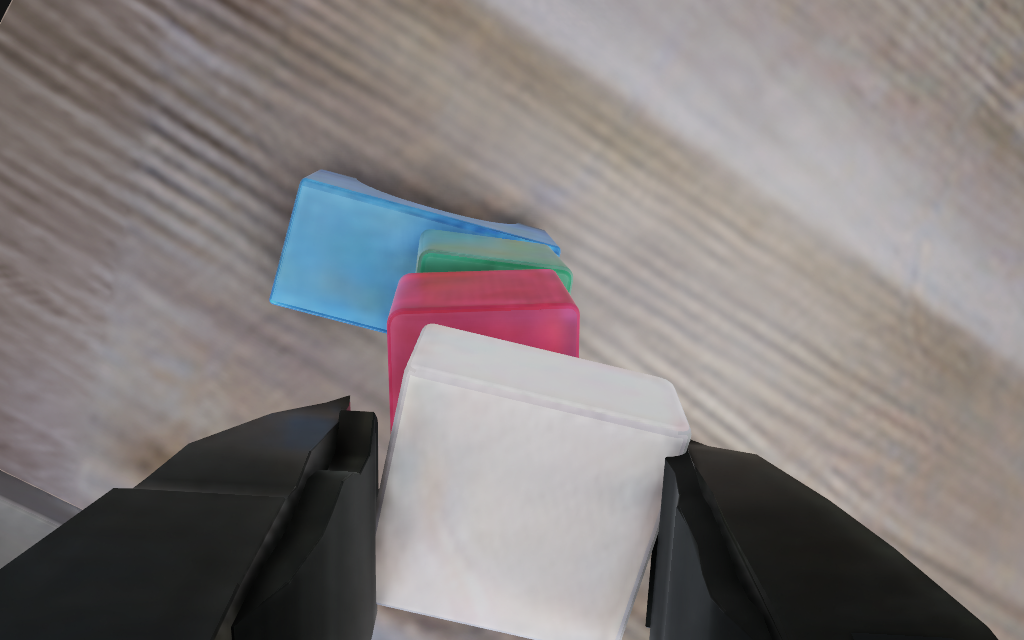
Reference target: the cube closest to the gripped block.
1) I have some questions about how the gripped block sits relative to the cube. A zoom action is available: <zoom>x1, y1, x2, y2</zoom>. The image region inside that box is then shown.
<zoom>290, 160, 760, 630</zoom>
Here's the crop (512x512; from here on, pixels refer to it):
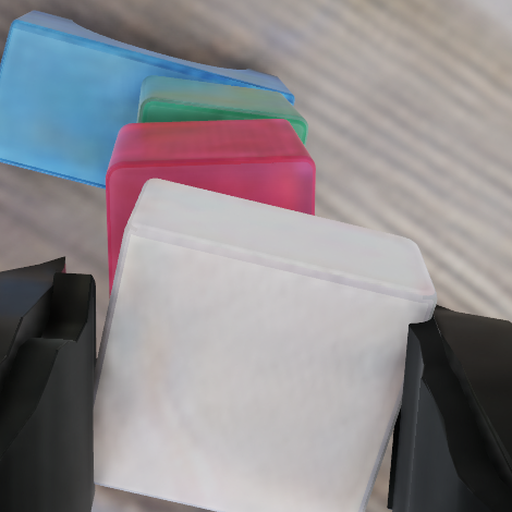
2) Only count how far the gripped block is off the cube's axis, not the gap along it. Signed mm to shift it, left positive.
3.4 mm
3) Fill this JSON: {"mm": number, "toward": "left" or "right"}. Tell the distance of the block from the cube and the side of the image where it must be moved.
{"mm": 3.4, "toward": "left"}
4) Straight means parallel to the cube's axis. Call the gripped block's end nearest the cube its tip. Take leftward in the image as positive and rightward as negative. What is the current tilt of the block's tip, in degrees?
-8.0°
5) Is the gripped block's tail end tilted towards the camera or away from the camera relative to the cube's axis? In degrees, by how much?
away, 2.7°
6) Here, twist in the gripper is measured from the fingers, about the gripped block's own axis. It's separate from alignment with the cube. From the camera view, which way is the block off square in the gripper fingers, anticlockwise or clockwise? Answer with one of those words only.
clockwise
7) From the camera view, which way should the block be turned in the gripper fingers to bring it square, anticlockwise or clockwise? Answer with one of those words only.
anticlockwise
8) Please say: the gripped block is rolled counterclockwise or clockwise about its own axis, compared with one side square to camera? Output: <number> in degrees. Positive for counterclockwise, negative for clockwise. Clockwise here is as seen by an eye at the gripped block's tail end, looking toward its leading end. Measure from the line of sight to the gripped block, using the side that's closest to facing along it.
-10.6
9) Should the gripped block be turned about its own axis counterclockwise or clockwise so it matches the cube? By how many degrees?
counterclockwise, 13.3°
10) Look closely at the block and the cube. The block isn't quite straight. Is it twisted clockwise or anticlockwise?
clockwise
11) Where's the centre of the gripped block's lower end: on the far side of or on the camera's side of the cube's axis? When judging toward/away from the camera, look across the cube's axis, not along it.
camera's side
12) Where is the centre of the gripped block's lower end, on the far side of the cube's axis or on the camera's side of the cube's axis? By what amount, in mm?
camera's side, 1.5 mm
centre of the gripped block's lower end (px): (252,321)
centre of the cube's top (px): (212,263)
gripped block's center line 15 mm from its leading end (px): (247,393)
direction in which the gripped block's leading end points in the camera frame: [0.04, -0.31, 0.95]
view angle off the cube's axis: 20.0°
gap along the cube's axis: 25.7 mm
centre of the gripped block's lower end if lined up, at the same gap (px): (225,339)
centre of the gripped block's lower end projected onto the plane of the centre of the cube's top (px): (234,249)
